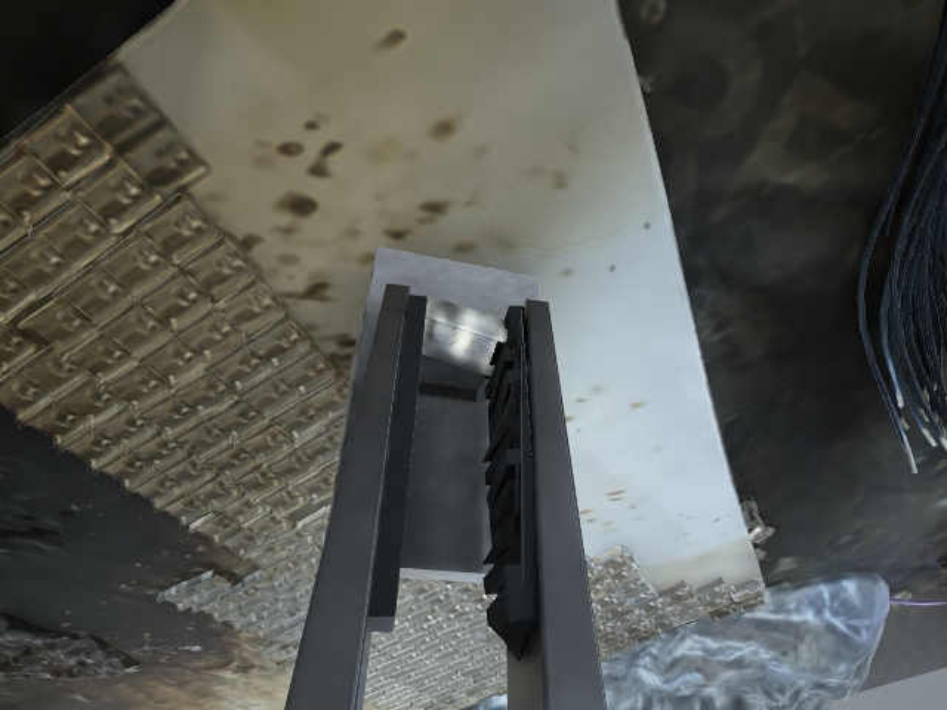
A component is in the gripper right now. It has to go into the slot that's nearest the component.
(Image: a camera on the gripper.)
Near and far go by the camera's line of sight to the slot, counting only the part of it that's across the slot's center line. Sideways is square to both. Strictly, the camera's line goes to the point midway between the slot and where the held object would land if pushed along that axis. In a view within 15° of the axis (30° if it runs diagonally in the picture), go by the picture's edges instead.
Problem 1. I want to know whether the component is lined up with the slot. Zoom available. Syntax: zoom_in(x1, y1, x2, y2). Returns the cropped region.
zoom_in(360, 310, 510, 460)
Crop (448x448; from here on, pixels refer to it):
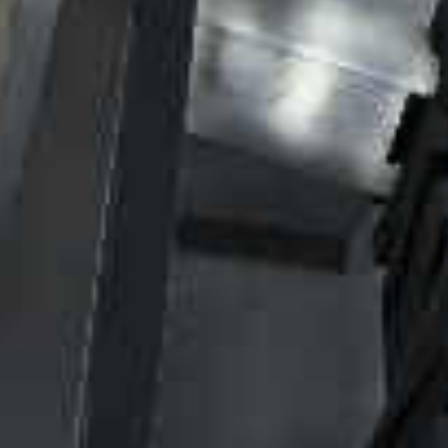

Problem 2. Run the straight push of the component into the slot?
No. Tilt the component's back end 7.3° right and 3.4° to the near side, pivoting on its leading end. Roll it 15.0° counterclockwise, as seen from its back end. Move the component 0.7 mm to the near side. Then push it straight in.

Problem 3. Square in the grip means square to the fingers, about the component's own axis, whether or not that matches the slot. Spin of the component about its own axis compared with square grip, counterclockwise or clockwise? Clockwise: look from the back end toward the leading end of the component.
clockwise

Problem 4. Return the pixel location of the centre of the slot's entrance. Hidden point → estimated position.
(253, 218)

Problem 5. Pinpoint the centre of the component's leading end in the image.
(287, 138)

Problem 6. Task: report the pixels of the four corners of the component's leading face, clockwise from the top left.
(182, 72), (413, 149), (395, 207), (157, 127)

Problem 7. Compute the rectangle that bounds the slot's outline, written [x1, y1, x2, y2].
[123, 159, 376, 278]

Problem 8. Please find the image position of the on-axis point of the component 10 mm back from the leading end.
(306, 45)

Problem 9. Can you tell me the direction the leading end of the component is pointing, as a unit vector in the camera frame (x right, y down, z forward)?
[-0.14, 0.54, 0.83]

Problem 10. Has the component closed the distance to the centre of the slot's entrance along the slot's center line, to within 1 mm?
no

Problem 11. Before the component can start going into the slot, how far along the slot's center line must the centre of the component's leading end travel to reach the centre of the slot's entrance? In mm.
10.9 mm

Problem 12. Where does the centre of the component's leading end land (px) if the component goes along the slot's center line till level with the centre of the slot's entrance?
(254, 208)

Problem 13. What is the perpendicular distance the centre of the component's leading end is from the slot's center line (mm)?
0.8 mm
